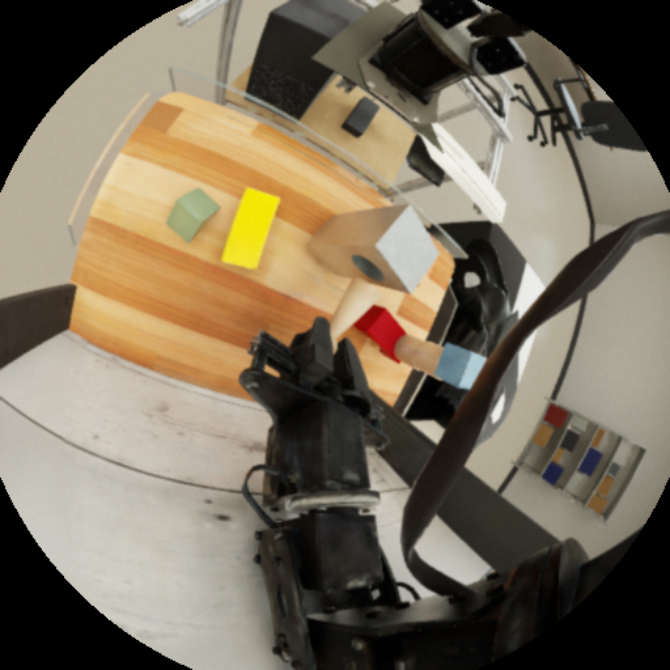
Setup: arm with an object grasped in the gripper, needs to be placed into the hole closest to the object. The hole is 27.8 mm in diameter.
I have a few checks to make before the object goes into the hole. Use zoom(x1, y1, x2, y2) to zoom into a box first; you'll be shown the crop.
zoom(300, 220, 440, 360)
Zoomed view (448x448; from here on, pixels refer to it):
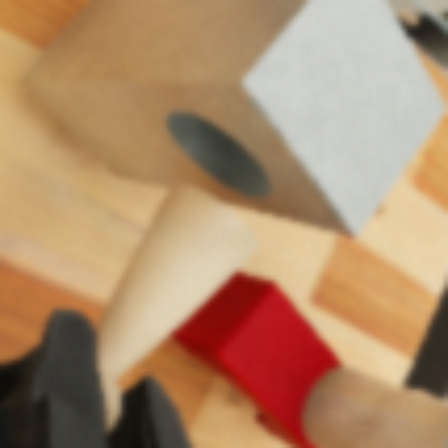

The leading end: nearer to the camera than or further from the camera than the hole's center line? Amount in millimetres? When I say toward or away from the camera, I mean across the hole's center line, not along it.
Hard to tell from this view: probably between 2.0 mm further and 13.0 mm further. I'd look again from closer, or from another side.

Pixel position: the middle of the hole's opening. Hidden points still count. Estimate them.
[218, 155]

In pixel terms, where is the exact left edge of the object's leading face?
[172, 184]

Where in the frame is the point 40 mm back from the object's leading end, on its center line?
[104, 361]

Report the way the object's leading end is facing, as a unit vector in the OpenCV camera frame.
[0.61, -0.79, 0.05]

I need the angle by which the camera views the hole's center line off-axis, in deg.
70 degrees

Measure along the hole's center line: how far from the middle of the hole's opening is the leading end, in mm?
9.5 mm

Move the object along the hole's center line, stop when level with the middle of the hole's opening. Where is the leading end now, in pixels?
[240, 185]

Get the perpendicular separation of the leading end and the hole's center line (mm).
9.8 mm
